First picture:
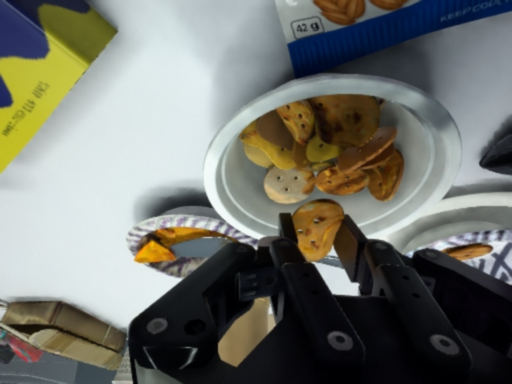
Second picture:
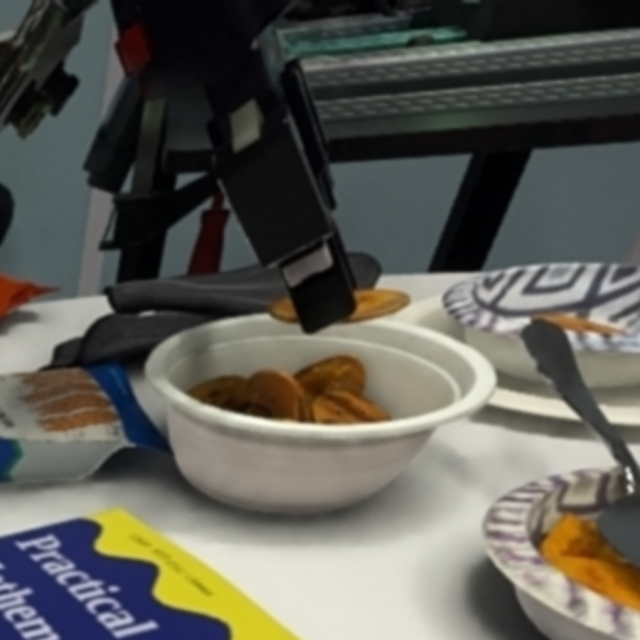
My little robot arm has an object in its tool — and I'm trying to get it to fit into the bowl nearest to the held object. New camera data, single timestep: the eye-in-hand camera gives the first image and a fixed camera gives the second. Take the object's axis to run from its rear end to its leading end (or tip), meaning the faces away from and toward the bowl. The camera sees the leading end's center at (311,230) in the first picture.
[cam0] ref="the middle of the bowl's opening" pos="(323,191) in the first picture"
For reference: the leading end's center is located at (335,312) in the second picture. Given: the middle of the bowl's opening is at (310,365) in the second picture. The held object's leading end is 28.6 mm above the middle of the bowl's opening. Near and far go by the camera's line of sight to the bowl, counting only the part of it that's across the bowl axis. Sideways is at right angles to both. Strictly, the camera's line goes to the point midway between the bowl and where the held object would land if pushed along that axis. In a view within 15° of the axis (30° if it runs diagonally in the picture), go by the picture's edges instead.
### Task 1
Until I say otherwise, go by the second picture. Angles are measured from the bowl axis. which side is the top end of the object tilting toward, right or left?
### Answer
left
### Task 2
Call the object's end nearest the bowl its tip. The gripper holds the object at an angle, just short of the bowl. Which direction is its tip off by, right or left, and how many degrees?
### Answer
Right, 6 degrees
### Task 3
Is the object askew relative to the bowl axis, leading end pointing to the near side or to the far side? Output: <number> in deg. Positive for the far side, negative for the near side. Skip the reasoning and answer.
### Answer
6
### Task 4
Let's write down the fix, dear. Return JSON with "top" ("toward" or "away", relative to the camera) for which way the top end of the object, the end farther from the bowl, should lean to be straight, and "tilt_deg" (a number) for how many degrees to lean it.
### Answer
{"top": "away", "tilt_deg": 6}
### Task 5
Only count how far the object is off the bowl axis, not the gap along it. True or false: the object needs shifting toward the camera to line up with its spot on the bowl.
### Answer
False
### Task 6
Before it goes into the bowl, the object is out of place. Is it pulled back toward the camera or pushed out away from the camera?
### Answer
Pulled back
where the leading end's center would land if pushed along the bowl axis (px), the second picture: (315,372)
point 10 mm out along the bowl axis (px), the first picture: (325,203)
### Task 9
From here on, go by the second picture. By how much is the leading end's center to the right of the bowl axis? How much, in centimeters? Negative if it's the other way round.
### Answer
0.32
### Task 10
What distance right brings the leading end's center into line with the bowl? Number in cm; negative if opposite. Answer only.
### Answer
-0.32
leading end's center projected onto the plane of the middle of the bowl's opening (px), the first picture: (307,193)
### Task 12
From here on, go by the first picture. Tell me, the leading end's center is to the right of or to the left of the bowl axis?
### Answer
left
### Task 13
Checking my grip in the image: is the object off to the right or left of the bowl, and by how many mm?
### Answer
Left, 10.1 mm
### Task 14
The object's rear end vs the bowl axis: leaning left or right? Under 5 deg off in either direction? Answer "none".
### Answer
none
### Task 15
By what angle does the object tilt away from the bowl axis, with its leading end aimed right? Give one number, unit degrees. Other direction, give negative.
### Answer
3
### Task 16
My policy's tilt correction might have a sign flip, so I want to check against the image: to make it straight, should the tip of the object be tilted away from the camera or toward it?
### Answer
The tip should be tilted toward the camera.
